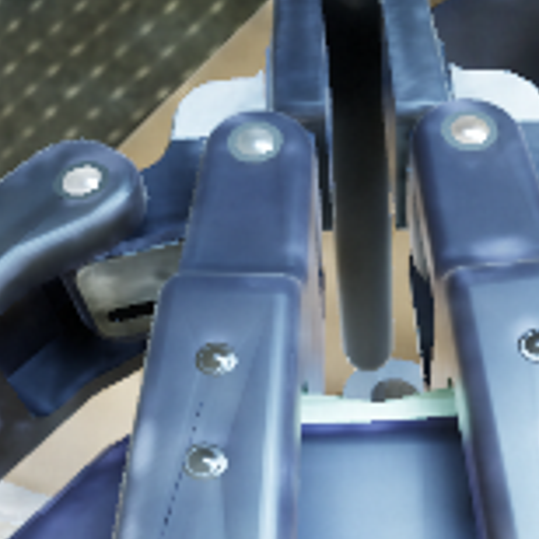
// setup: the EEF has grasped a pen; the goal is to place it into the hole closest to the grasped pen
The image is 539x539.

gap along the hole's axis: 18.3 mm
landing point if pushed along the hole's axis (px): [359, 403]
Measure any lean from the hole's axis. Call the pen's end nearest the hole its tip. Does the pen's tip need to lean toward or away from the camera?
It needs to lean toward the camera.
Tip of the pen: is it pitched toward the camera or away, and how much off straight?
Away, 3°
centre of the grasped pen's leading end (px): [368, 356]
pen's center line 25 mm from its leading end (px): [364, 279]
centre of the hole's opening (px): [395, 397]
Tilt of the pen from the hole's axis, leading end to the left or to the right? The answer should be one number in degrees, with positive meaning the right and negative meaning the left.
8
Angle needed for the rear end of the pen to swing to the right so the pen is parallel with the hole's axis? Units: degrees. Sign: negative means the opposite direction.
8
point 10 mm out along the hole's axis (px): [401, 372]
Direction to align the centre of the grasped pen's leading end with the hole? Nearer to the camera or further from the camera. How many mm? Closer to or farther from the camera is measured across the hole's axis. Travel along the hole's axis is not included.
3.8 mm further
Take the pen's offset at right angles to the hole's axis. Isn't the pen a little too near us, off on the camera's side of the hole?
Yes
